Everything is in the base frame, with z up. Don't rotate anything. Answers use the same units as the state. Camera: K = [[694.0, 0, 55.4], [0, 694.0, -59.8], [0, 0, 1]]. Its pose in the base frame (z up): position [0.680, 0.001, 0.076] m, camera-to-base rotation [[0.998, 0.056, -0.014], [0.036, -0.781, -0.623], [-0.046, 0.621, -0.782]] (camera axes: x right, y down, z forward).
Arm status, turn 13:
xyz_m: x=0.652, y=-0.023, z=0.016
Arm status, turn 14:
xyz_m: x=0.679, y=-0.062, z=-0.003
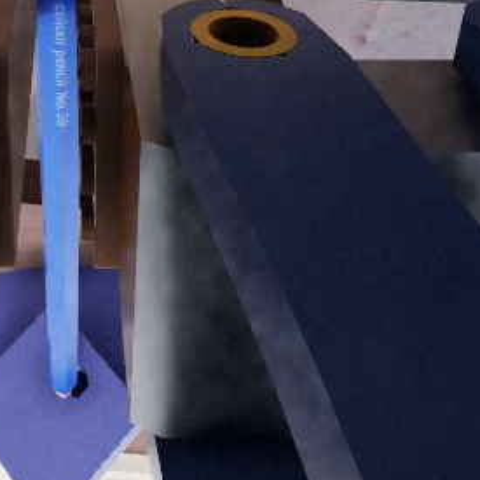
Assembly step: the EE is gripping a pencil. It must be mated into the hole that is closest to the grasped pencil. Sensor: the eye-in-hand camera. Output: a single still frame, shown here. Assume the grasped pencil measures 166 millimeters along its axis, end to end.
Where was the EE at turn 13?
x=0.652, y=-0.023, z=0.016

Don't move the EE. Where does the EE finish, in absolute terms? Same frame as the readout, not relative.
x=0.679, y=-0.062, z=-0.003

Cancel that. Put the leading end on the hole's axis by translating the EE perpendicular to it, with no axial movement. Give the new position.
x=0.681, y=-0.061, z=-0.007
